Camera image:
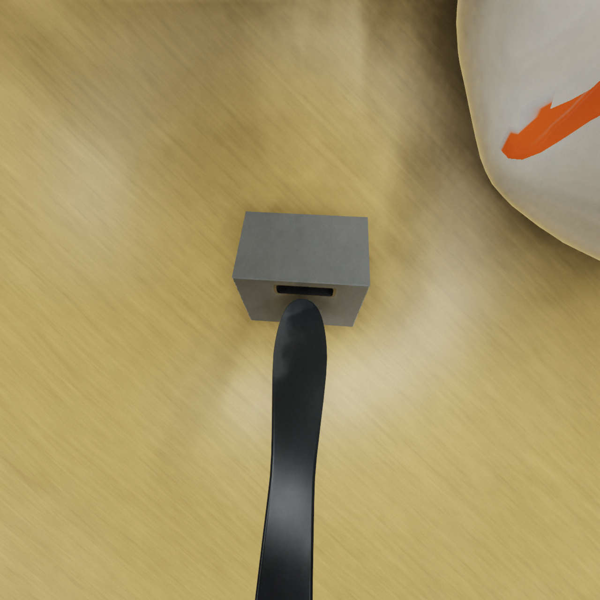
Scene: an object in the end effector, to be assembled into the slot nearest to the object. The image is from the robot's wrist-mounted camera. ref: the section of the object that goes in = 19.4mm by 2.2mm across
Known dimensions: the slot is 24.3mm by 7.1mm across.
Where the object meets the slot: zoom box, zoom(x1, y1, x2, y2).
zoom(180, 250, 460, 530)
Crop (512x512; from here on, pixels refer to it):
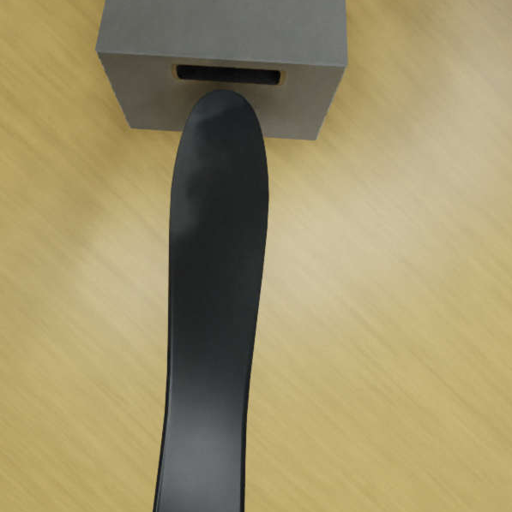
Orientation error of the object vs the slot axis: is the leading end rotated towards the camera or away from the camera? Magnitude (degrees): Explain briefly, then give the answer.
If it were straight, the object would be seen about 64° from end-on
It's seen about 57° from end-on
Its tail end leans 64 - 57 = 7° towards the camera, so its leading end points away from the camera
Answer: Away, 7 deg
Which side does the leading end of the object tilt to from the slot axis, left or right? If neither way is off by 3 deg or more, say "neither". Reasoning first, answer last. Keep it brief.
Leading end at (225, 91)
50 mm back along its center line: (210, 326)
If it were straight, that would be at (206, 329)
The difference has a component of 3.7 px right
At about 5.49 px/mm, that's 3.7 / 5.49 = 0.7 mm
Its tail end leans asin(0.7 / 50) = 1° that way, so its leading end points left
Answer: neither
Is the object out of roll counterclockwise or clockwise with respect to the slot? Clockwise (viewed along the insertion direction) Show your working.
Across its leading end, its midline runs from (207, 88) to (243, 92)
Matched to the slot, that would run from (207, 90) to (243, 91)
So it's rolled about 7° clockwise
Answer: Clockwise
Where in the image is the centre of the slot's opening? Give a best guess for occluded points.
(228, 74)
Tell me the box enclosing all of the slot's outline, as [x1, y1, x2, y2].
[175, 64, 281, 85]
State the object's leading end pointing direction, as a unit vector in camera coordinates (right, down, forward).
[0.06, -0.84, 0.55]
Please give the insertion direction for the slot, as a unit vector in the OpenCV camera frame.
[0.08, -0.89, 0.44]
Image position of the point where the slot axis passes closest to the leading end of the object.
(226, 92)
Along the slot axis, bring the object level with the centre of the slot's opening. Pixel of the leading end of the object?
(226, 73)
